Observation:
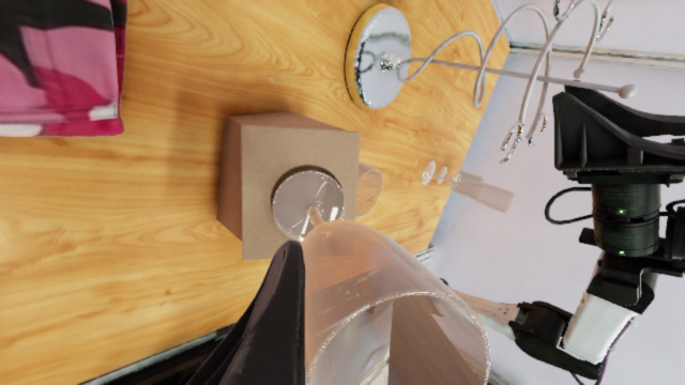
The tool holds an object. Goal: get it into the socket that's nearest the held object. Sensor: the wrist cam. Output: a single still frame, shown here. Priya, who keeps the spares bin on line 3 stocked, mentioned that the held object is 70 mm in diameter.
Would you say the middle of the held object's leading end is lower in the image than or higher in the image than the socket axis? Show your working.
Leading end at (310, 207), socket at (308, 201)
Gap along the axis ≈ 4.3 mm
Pushed straight in, it lands at (309, 206)
Its miss has a component of 4.4 px down in the image
Scale that way ≈ 1.01 px/mm
Offset = 4.4 / 1.01 = 4.4 mm
Final answer: Lower

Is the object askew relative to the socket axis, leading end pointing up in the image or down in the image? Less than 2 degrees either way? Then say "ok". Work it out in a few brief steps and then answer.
Leading end at (310, 207)
50 mm back along its center line: (317, 220)
If it were straight, that would be at (317, 221)
The difference has a component of 0.8 px up in the image
At about 1.22 px/mm, that's 0.8 / 1.22 = 0.7 mm
Its rear end leans asin(0.7 / 50) = 1° that way, so its leading end points down in the image
Final answer: ok

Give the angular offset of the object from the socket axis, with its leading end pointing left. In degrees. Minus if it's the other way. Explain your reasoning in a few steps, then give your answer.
Leading end at (310, 207)
50 mm back along its center line: (317, 220)
If it were straight, that would be at (317, 221)
The difference has a component of 0.3 px right
At about 1.26 px/mm, that's 0.3 / 1.26 = 0.2 mm
Its rear end leans asin(0.2 / 50) = 0° that way
Final answer: 0
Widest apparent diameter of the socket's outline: 74 px
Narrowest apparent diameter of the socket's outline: 71 px
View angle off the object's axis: 14 degrees
